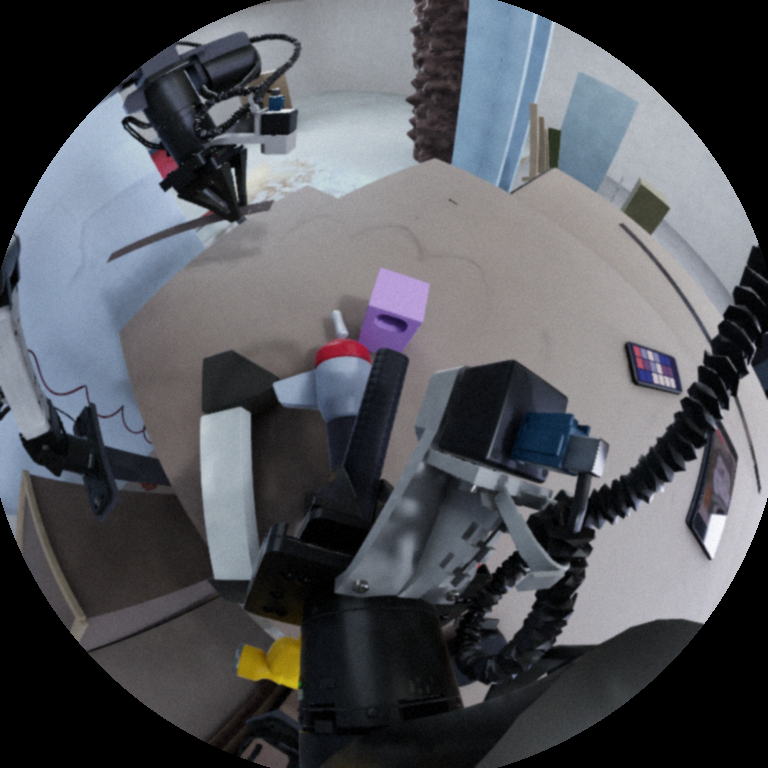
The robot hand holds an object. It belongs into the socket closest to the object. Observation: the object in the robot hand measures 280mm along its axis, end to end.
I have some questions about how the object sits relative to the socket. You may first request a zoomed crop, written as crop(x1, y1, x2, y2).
crop(310, 270, 530, 490)
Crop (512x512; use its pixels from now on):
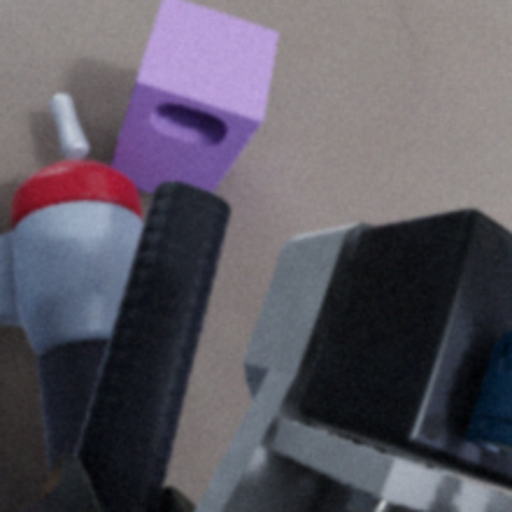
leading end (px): x=191, y=201
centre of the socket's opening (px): x=188, y=125
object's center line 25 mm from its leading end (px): x=176, y=258
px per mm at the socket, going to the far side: 1.3
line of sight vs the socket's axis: 58°
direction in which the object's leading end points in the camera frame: [0.23, -0.84, 0.49]
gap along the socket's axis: 36.8 mm
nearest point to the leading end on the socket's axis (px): x=168, y=205
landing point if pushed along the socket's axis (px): x=210, y=119

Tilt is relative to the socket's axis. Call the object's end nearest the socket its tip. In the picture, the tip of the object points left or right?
right

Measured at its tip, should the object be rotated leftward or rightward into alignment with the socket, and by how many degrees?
Leftward, 2°

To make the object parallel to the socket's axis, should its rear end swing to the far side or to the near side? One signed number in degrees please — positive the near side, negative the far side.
-10

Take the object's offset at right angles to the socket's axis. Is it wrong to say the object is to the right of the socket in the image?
No

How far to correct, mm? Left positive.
8.1 mm

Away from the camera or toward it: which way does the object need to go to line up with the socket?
away
